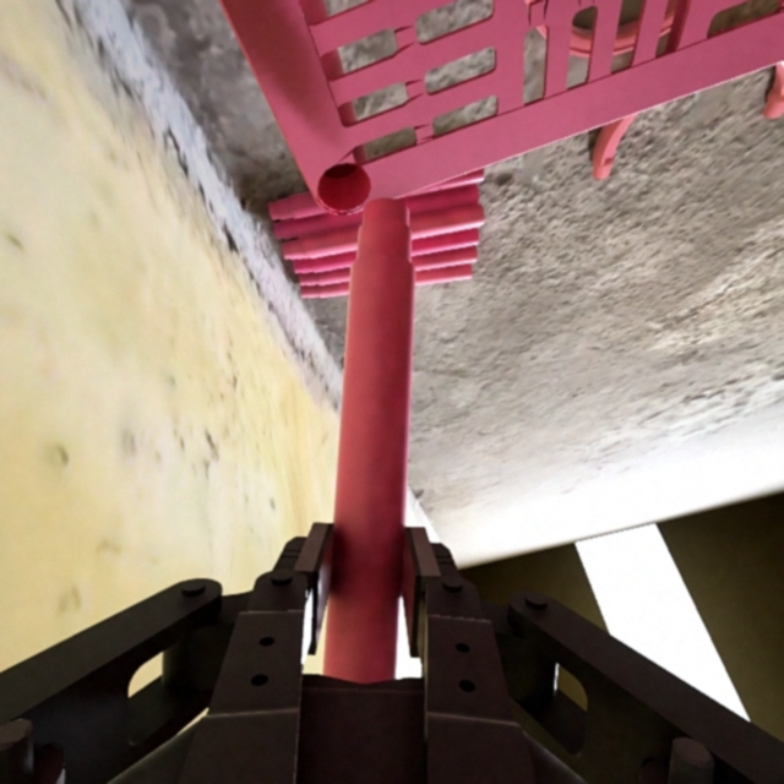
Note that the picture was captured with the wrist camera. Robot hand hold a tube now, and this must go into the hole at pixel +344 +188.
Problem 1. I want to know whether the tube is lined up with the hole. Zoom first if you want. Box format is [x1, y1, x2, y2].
[210, 90, 520, 400]
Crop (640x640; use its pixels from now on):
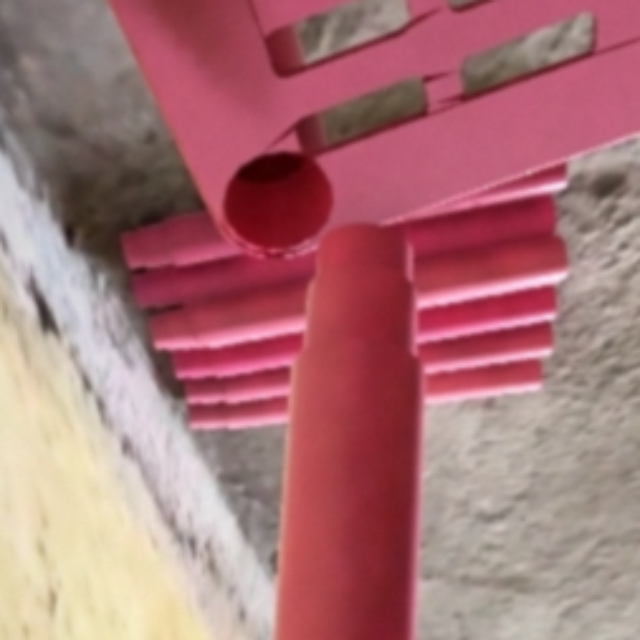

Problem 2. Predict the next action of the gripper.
Swing the tube's rear end 16° right and 16° toward the camera, pivoting on its leading end. Move the tube 14 mm left and 5 mm toward the camera. Then guide it straight in.
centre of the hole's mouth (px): (278, 203)
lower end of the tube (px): (365, 251)
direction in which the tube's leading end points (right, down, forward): [0.05, -0.98, 0.20]
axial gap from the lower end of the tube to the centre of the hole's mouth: 14 mm
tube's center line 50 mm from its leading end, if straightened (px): (422, 452)
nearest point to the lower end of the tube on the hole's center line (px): (289, 251)
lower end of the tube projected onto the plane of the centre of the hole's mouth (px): (351, 204)
